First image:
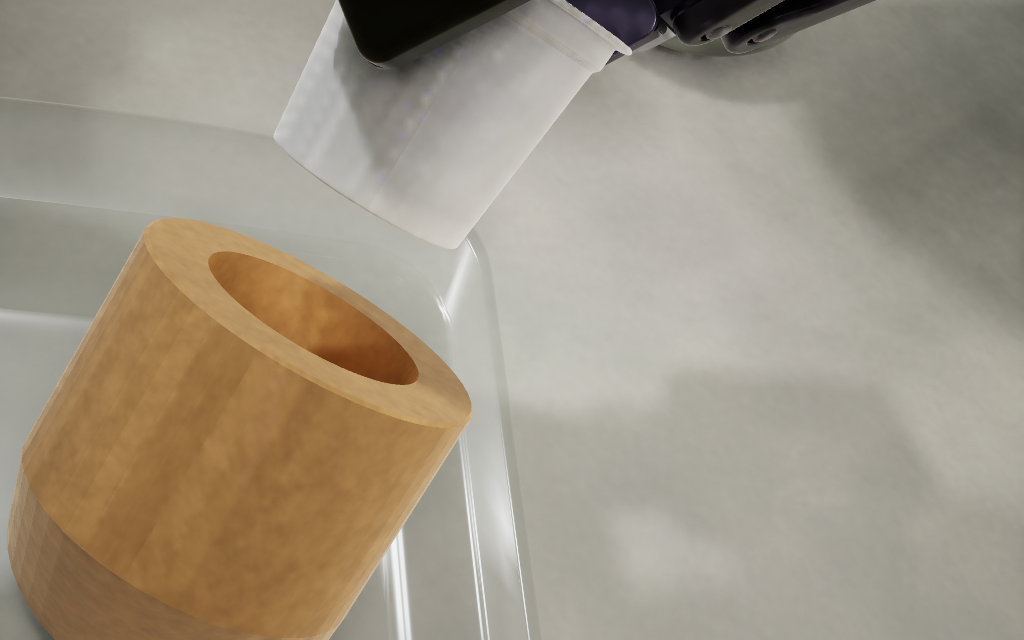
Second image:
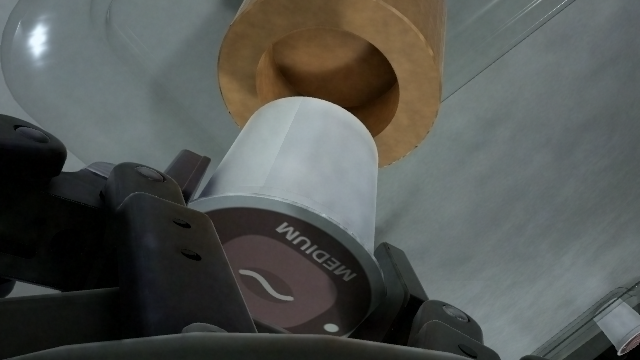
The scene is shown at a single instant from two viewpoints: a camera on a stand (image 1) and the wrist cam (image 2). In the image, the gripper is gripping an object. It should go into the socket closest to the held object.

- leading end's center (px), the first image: x=366, y=191
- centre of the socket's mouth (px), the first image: x=315, y=316
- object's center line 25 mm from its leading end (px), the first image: x=443, y=64
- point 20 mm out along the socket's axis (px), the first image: x=374, y=218
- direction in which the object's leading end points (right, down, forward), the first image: [-0.53, 0.83, 0.16]
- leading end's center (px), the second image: x=309, y=153
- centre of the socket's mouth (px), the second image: x=326, y=91
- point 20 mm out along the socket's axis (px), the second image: x=313, y=135
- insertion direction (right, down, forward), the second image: [0.17, -0.67, 0.72]
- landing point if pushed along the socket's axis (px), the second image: x=324, y=101
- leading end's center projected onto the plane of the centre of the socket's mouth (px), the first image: x=298, y=305
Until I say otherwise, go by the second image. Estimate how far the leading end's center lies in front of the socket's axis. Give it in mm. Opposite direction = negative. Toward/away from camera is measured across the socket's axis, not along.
-3.6
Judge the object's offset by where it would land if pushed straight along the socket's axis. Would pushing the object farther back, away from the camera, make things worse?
Yes
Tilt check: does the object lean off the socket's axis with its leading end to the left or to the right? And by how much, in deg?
right, 1°
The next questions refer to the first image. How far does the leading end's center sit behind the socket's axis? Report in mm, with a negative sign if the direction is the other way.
0.5
